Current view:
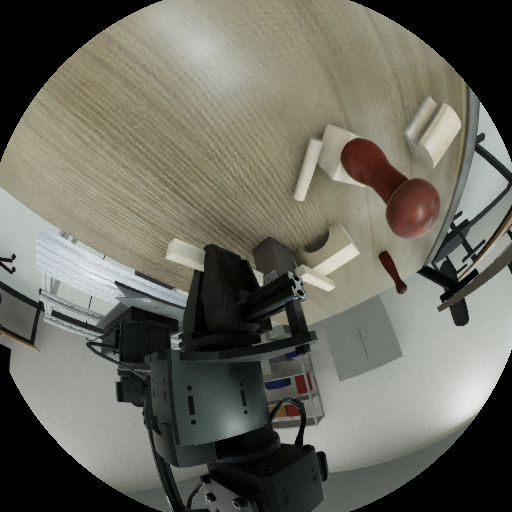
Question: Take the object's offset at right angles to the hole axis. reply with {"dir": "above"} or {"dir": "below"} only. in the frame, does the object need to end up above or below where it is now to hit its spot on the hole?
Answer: {"dir": "above"}

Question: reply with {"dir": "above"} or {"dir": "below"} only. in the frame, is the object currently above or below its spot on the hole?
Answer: {"dir": "below"}

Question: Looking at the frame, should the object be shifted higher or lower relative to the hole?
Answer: Higher

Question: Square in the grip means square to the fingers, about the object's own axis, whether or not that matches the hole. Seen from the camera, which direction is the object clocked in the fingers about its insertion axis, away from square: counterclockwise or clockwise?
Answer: clockwise

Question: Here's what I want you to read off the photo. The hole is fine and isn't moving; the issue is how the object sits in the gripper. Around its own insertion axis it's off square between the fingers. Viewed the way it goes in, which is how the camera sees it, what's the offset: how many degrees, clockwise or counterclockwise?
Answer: 14 degrees clockwise

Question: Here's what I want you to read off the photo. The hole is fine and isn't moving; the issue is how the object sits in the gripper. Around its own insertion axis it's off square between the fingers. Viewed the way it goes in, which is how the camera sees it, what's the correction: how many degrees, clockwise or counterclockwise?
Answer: 14 degrees counterclockwise

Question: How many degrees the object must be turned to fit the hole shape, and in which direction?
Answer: 15° counterclockwise

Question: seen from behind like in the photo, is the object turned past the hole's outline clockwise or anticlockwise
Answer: clockwise

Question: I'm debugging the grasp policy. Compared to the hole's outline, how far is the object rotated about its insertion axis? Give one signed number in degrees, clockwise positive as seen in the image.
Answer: 15°

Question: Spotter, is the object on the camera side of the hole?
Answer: Yes
